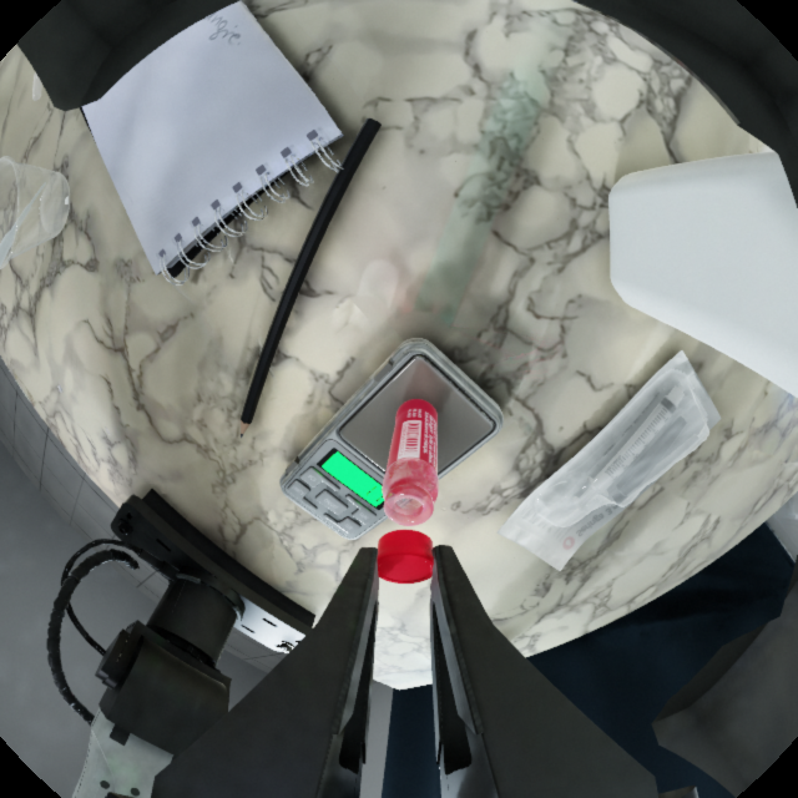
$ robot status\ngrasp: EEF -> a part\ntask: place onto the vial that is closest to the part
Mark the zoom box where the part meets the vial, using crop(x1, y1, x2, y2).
crop(320, 480, 460, 620)
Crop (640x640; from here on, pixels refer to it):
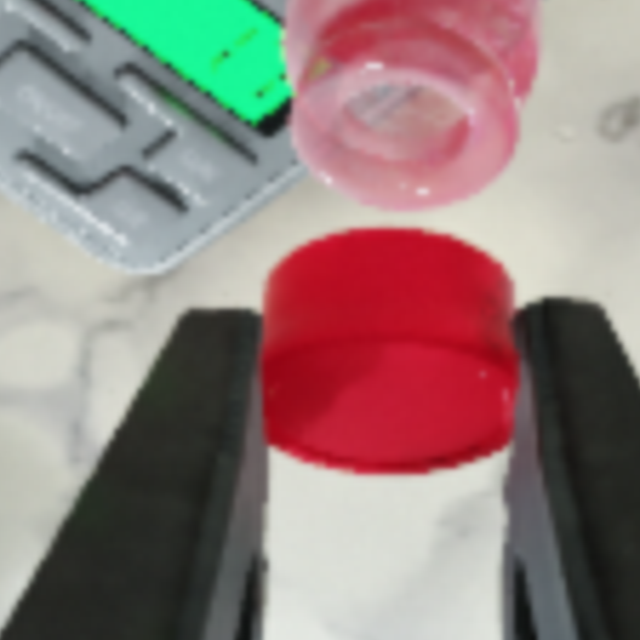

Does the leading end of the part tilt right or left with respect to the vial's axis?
left

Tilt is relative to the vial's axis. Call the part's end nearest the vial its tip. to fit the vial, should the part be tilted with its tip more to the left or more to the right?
right

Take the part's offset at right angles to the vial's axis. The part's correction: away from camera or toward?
Toward the camera.

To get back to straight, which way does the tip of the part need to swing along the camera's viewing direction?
Away from the camera

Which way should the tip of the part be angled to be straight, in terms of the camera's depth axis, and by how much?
Away from the camera, 8.1°
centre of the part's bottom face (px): (389, 294)
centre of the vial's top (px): (403, 138)
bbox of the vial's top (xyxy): [288, 52, 517, 216]
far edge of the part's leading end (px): (382, 356)
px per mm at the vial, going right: 14.8
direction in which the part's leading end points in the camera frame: [0.02, -0.56, 0.83]
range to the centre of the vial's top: 11.4 cm
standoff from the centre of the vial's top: 11 mm
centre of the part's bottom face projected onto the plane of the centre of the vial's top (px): (401, 171)
